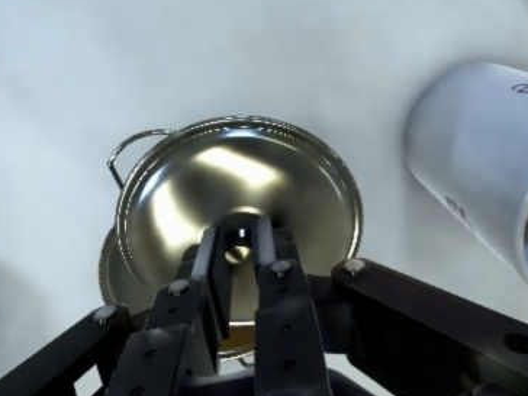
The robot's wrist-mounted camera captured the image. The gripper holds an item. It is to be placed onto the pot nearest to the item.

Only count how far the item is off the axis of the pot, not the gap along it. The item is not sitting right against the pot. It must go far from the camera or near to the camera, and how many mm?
Far from the camera, by 23.6 mm.

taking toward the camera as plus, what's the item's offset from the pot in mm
+23.6 mm

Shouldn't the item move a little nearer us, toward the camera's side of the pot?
No

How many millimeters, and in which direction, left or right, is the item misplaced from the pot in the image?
11.5 mm, right

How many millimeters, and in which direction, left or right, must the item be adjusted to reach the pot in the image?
11.5 mm, left

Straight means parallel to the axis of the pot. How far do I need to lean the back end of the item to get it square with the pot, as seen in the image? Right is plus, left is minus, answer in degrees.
3°

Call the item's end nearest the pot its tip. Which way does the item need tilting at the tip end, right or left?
Left

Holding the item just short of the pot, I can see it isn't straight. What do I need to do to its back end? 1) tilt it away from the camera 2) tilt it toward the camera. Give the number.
2

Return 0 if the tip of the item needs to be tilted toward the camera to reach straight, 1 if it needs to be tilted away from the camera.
1
